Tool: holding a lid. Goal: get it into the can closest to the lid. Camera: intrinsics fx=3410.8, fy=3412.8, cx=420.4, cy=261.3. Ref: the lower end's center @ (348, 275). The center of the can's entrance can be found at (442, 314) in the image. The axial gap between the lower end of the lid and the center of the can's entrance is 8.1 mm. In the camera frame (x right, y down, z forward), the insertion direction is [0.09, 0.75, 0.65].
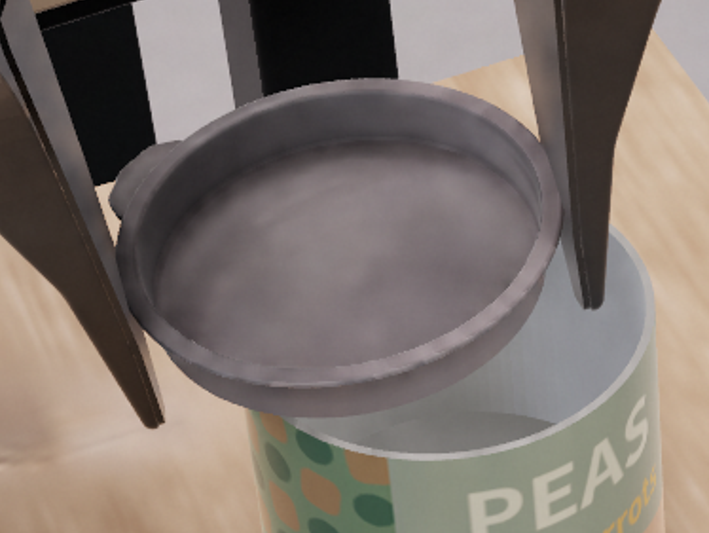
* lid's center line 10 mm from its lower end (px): (337, 225)
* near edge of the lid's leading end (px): (363, 415)
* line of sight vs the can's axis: 49°
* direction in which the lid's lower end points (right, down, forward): [0.14, 0.73, 0.67]
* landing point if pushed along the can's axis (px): (353, 316)

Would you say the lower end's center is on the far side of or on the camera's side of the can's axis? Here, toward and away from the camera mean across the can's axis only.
far side

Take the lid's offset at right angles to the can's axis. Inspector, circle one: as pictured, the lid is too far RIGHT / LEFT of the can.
Left

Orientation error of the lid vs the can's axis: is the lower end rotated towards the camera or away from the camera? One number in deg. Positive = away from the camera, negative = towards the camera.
1

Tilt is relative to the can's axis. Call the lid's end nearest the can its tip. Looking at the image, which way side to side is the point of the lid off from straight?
Right

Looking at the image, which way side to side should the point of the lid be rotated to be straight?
Left
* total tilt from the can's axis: 3°
